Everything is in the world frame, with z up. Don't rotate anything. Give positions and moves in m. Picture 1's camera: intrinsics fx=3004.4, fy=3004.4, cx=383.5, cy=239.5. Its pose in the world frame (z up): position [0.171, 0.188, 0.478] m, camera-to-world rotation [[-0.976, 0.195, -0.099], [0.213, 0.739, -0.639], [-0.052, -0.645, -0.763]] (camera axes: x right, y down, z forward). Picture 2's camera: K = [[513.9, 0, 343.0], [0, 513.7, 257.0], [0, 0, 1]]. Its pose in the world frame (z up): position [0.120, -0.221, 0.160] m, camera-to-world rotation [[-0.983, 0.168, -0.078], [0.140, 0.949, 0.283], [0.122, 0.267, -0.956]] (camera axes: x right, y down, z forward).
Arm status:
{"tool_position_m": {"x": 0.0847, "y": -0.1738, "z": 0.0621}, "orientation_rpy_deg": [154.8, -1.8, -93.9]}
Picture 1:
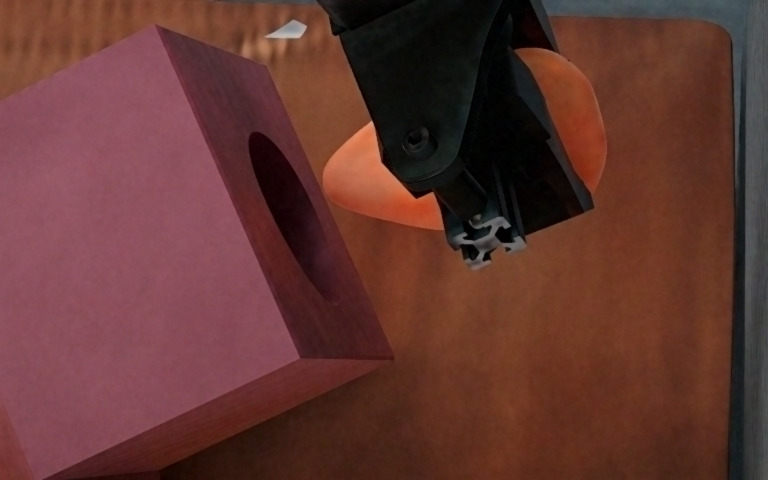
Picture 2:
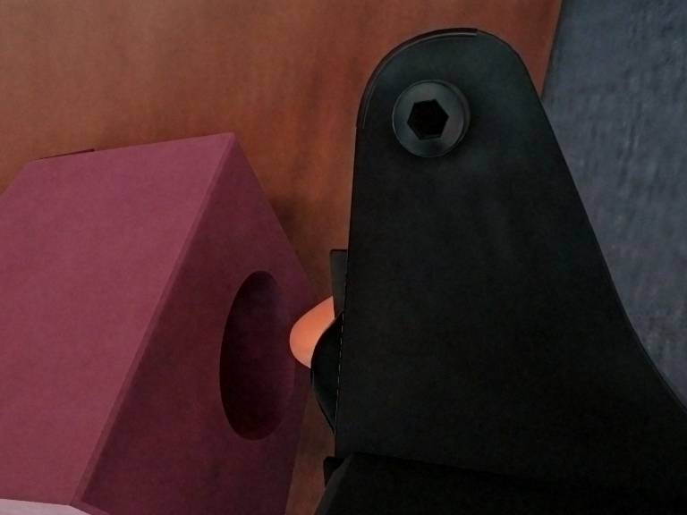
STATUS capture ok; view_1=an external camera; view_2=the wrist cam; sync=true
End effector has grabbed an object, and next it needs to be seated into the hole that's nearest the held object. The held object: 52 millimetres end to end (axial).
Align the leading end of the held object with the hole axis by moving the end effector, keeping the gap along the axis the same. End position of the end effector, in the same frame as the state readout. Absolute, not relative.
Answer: {"x": 0.0846, "y": -0.1704, "z": 0.0618}
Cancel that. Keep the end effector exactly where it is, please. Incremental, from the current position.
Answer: {"x": 0.0000, "y": 0.0000, "z": 0.0000}
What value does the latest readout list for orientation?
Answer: [154.8, -1.8, -93.9]
